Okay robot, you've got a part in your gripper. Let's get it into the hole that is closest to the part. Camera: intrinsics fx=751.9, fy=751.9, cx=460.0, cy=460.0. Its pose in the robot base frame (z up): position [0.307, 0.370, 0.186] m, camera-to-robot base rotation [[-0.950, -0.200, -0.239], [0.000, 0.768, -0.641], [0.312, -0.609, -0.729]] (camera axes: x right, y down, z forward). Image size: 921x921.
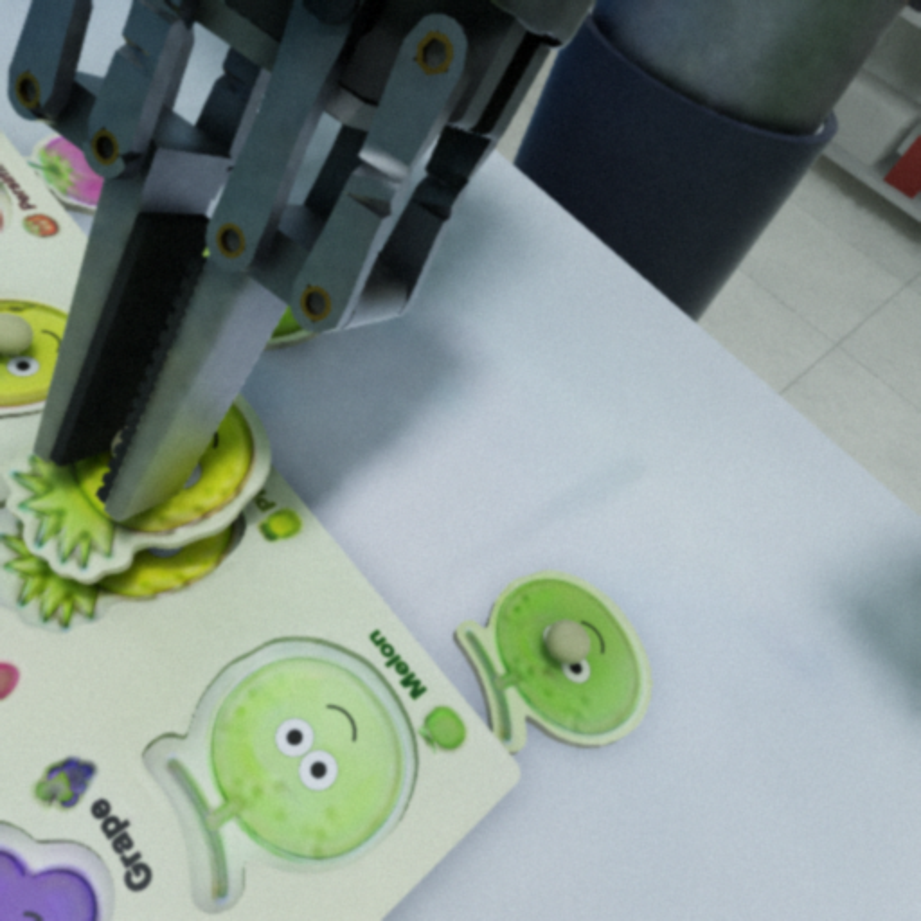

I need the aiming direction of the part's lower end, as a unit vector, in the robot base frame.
[-0.11, -0.20, -0.97]

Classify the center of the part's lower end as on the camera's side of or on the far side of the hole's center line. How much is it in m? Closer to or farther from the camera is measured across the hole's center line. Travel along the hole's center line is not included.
0.0065 m to the far side

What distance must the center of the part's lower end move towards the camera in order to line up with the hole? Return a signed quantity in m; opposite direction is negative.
0.0065

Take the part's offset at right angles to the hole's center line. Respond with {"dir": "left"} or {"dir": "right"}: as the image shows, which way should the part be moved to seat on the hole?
{"dir": "left"}

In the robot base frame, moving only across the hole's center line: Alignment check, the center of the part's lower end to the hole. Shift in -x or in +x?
+x

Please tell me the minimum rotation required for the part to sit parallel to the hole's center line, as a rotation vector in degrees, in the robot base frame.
[11, -6, 0]

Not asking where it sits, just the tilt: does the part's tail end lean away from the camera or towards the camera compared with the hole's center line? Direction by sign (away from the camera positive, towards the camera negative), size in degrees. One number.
-9

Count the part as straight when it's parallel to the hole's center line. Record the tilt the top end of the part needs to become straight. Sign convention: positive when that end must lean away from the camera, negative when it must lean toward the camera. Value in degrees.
9°

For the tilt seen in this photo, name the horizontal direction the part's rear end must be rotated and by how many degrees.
Right, 9°
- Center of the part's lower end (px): [144, 471]
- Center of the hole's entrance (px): [118, 524]
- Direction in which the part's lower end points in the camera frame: [-0.20, 0.46, 0.86]
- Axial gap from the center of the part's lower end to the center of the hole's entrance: 0.0143 m
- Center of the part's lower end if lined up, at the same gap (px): [117, 492]
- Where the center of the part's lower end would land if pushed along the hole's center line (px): [144, 503]
